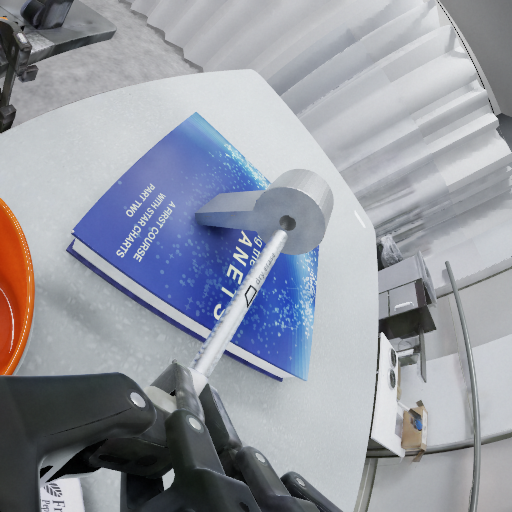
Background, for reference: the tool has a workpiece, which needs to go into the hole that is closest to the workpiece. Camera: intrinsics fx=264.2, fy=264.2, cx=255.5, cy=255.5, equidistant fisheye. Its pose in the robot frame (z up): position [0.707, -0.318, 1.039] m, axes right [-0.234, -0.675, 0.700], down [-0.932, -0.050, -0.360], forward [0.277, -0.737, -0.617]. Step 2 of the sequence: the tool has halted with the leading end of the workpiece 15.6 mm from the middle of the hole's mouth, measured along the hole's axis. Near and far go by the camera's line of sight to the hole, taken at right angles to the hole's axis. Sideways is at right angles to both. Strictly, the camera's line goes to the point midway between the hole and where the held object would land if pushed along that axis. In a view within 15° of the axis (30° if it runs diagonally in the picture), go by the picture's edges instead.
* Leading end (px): [280, 235]
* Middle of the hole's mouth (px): [287, 223]
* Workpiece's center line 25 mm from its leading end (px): [265, 261]
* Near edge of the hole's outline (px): [291, 216]
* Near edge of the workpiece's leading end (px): [283, 230]
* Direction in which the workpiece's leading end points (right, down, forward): [0.42, -0.65, 0.64]
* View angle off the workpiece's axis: 44 degrees
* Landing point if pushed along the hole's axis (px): [287, 223]
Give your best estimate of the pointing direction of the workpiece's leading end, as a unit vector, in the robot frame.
[0.68, -0.72, 0.13]
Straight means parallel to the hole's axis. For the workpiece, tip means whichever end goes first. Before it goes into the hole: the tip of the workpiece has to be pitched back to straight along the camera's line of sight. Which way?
Away from the lens
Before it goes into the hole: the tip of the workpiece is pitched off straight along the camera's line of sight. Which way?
Toward the lens
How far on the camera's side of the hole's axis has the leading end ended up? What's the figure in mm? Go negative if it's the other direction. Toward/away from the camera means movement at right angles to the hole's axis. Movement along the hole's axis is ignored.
-0.6
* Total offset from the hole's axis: 0.7 mm
